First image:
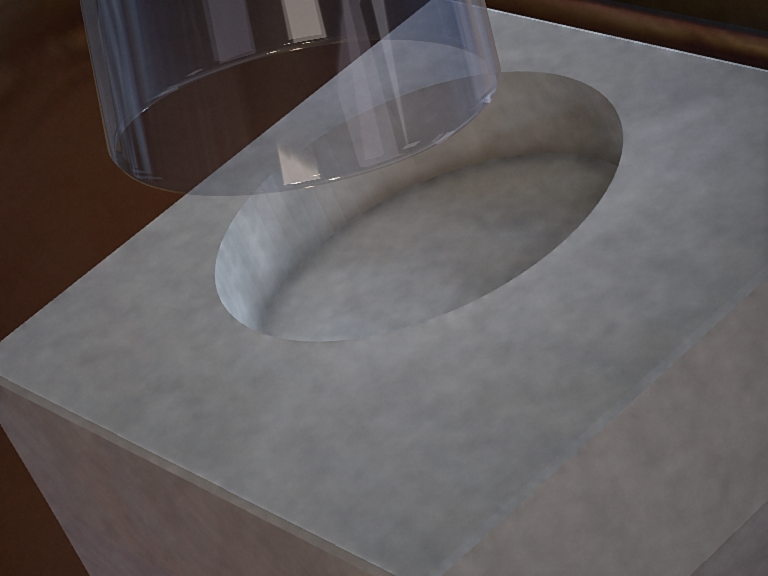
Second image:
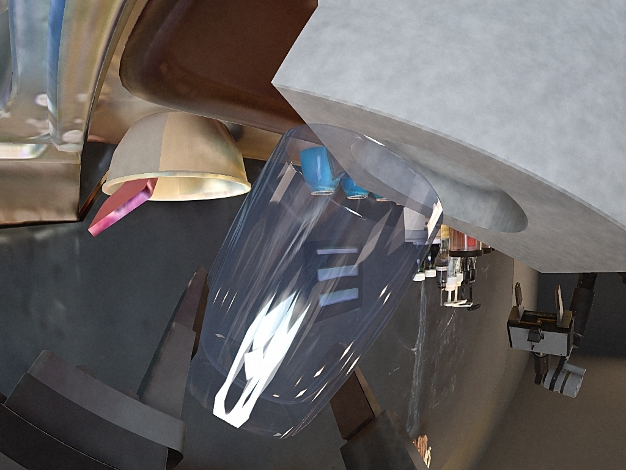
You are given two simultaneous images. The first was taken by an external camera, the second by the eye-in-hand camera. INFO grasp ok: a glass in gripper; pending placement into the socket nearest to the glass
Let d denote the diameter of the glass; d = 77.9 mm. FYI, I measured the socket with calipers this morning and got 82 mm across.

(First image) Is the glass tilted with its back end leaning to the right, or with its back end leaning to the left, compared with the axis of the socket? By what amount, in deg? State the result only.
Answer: right, 13°

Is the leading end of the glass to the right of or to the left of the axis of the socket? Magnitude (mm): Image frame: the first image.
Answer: left, 12.0 mm

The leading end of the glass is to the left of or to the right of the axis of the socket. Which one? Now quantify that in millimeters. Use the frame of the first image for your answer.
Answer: left, 12.0 mm

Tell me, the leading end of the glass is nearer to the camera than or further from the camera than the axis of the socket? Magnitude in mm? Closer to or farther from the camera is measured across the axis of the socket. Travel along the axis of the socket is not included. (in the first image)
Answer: further, 29.5 mm

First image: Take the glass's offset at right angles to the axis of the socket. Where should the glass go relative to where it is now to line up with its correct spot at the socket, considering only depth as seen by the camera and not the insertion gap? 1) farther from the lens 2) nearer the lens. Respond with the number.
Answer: 2

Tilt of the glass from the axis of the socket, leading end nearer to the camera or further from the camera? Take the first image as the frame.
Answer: nearer

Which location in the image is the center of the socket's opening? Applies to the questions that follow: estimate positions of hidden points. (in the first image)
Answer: x=415, y=199

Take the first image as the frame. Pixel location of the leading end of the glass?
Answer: x=305, y=113

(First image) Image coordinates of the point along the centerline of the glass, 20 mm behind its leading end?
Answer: x=285, y=17

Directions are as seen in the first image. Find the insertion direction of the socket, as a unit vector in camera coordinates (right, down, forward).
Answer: [0.37, 0.77, 0.52]

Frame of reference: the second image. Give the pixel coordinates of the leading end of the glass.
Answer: x=359, y=183

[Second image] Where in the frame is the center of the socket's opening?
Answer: x=437, y=190

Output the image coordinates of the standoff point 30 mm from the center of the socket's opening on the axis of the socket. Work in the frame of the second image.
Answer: x=408, y=255

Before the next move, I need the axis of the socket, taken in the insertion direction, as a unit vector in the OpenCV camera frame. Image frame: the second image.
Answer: [0.43, -0.90, -0.05]

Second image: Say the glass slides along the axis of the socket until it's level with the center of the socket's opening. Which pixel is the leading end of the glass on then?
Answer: x=370, y=161

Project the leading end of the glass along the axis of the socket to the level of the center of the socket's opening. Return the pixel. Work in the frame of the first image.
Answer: x=327, y=159

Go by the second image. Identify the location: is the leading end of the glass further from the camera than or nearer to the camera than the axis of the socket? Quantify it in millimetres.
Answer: further, 2.7 mm

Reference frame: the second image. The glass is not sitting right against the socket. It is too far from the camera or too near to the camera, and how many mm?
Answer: Too far from the camera, by 2.7 mm.
